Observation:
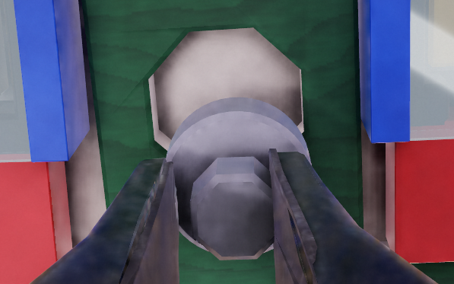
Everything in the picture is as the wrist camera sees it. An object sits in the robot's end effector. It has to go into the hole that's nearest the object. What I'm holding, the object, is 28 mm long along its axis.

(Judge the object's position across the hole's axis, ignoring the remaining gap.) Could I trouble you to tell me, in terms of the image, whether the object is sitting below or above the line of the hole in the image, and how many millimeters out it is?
Below, 8.2 mm

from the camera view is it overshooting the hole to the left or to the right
to the right

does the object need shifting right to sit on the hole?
no
